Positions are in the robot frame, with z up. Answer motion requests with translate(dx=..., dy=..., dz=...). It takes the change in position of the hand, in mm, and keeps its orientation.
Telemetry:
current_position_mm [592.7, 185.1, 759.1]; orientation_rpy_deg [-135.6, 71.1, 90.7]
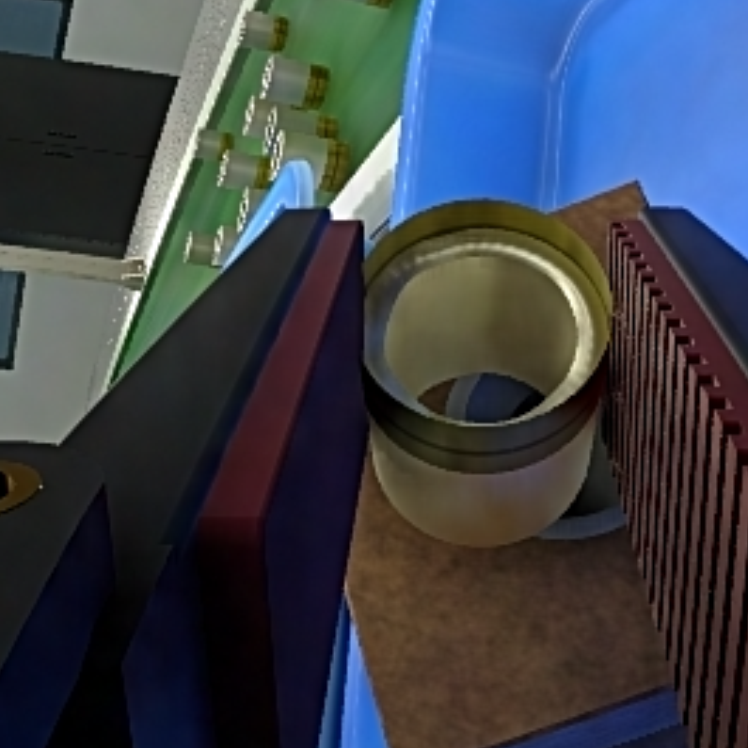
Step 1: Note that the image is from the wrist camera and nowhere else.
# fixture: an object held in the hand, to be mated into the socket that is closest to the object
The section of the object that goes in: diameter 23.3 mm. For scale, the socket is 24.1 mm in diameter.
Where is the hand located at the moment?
[592.7, 185.1, 759.1]

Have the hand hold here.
translate(dx=0.0, dy=0.0, dz=0.0)
